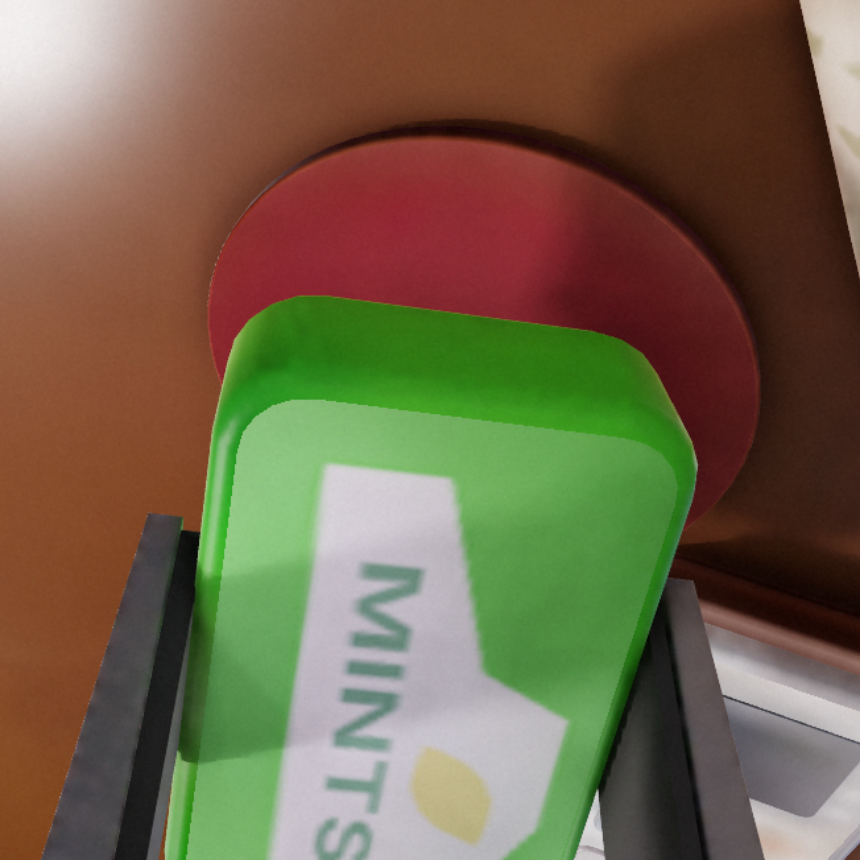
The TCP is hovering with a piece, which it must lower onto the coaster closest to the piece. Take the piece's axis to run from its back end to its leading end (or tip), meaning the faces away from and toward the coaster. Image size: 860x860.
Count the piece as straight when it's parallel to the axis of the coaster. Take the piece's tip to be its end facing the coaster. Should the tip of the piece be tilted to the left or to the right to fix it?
The tip should be tilted to the right.

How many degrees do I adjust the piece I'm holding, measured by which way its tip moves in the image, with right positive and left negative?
14°

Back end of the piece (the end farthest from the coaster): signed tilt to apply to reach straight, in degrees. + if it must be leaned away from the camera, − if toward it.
14°

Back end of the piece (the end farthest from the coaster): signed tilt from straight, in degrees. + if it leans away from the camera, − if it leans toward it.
-14°
